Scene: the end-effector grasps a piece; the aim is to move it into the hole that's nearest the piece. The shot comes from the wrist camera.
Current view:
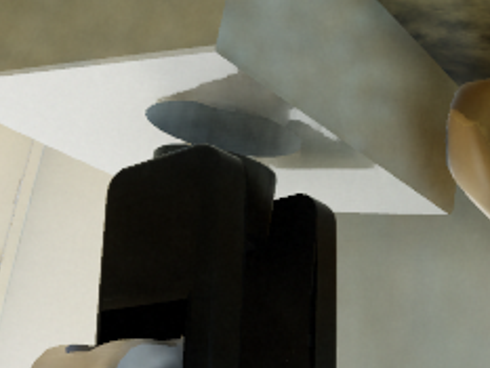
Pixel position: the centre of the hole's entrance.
(222, 131)
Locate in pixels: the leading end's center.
(215, 164)
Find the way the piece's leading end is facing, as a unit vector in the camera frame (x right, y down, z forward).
[0.20, -0.92, 0.34]
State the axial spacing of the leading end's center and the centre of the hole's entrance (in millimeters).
3.3 mm
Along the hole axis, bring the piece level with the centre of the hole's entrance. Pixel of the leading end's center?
(220, 144)
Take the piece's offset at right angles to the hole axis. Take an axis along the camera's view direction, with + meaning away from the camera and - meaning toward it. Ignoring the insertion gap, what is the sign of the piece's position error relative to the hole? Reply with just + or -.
+
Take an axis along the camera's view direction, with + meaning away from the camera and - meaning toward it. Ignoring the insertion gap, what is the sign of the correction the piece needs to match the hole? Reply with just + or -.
-
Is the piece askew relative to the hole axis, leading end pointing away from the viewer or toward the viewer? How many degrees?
0°
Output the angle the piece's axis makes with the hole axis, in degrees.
0°
